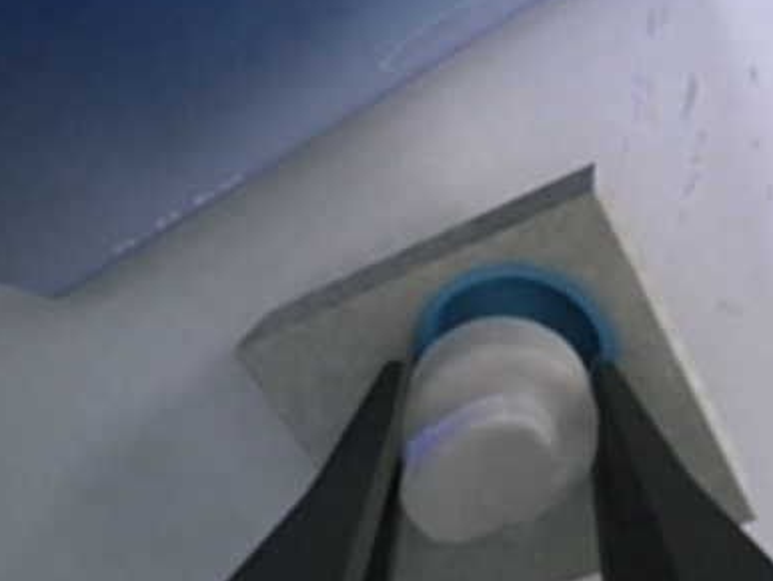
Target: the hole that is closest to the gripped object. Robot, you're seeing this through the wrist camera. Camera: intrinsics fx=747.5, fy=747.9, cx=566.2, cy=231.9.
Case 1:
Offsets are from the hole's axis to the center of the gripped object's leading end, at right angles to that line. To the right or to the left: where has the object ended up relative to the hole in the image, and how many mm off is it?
To the left, 0.7 mm
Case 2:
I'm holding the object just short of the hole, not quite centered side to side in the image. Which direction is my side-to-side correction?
Rightward.
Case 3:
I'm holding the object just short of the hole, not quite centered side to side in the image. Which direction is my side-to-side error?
Leftward.
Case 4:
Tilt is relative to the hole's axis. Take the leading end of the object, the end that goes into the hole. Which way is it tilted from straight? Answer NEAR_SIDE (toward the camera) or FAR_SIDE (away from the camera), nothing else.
FAR_SIDE
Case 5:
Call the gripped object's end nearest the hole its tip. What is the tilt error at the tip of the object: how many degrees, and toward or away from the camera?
8° away from the camera
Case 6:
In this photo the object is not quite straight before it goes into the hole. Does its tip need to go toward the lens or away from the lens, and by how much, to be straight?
Toward the lens, 8°
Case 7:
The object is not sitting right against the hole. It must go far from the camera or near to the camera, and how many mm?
Near to the camera, by 2.0 mm.
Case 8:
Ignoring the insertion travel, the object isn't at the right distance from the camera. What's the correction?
Bring it closer to the camera.
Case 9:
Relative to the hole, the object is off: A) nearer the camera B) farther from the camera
B
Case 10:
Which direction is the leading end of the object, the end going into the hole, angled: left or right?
left
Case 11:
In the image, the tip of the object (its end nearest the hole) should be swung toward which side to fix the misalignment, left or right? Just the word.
right
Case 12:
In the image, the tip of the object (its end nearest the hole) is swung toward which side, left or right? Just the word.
left
